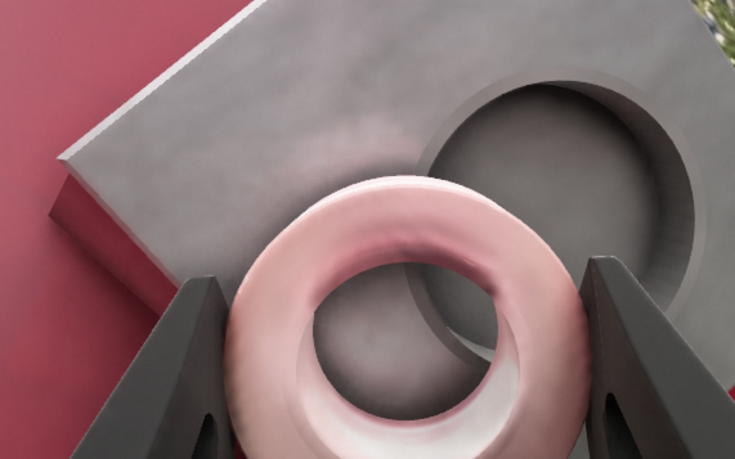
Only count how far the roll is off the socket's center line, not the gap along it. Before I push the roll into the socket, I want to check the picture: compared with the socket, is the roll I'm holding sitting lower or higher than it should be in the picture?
lower

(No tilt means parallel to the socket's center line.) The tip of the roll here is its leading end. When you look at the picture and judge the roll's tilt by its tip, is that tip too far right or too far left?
The tip is too far right.

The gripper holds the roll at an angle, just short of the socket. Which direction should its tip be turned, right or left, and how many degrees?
Left, 11 degrees

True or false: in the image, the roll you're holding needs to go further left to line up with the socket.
False

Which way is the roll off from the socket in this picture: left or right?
left
